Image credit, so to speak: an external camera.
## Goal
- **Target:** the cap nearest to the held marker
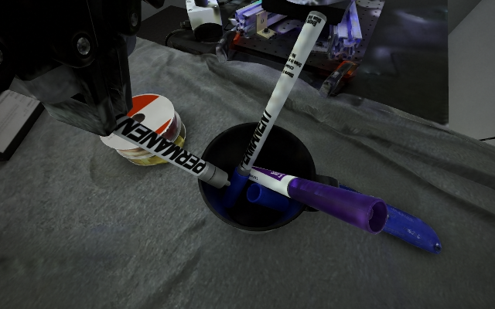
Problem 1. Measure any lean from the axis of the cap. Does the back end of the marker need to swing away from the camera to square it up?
No
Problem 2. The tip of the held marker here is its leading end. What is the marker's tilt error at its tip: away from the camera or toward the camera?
The tip is off by 3.7° toward the camera.
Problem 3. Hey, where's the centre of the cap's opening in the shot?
[253, 192]
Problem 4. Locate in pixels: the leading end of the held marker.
[229, 184]
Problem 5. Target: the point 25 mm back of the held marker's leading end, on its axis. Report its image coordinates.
[202, 169]
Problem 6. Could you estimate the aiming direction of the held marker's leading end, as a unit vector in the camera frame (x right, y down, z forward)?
[0.68, 0.51, 0.53]
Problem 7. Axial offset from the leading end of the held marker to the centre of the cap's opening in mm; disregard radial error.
26 mm
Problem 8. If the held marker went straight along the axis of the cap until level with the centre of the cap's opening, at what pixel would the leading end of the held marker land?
[252, 193]
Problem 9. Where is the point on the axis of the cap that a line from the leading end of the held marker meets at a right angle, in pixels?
[231, 183]
